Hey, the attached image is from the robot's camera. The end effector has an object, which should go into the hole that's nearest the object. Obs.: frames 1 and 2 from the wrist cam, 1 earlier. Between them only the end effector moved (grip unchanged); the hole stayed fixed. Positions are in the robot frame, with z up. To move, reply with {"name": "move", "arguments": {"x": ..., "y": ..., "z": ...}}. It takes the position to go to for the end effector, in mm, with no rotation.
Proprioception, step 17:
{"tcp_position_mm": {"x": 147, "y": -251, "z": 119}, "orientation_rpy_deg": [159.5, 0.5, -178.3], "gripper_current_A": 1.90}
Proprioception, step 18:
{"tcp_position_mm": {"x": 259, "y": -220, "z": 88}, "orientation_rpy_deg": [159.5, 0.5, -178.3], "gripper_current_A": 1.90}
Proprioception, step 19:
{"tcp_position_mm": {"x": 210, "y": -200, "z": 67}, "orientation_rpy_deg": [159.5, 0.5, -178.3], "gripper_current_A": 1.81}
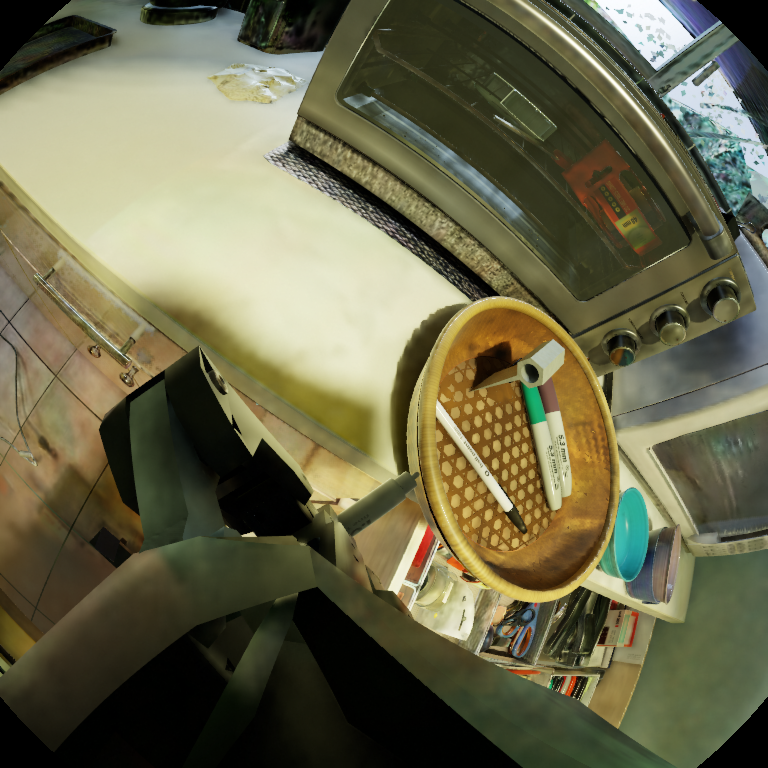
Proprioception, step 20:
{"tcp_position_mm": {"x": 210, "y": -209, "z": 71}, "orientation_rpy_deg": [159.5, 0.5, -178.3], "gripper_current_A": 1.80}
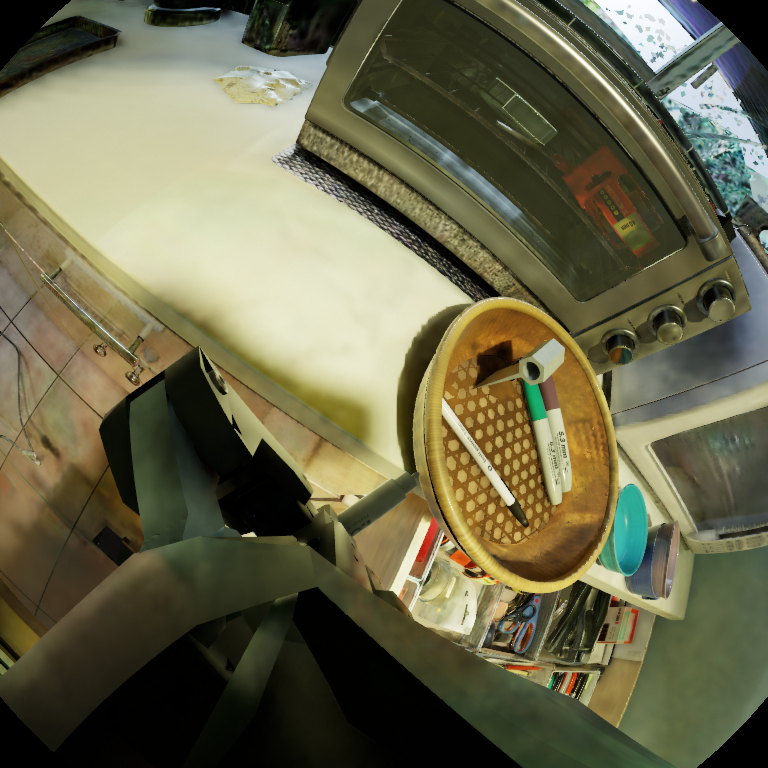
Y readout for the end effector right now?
-209
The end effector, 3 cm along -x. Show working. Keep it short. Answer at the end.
Now at {"x": 210, "y": -209, "z": 71}
Move by {"x": -30, "y": 0, "z": 0}
x: 210 - 30 = 180
y: -209 + 0 = -209
z: 71 + 0 = 71
Answer: {"name": "move", "arguments": {"x": 180, "y": -209, "z": 71}}
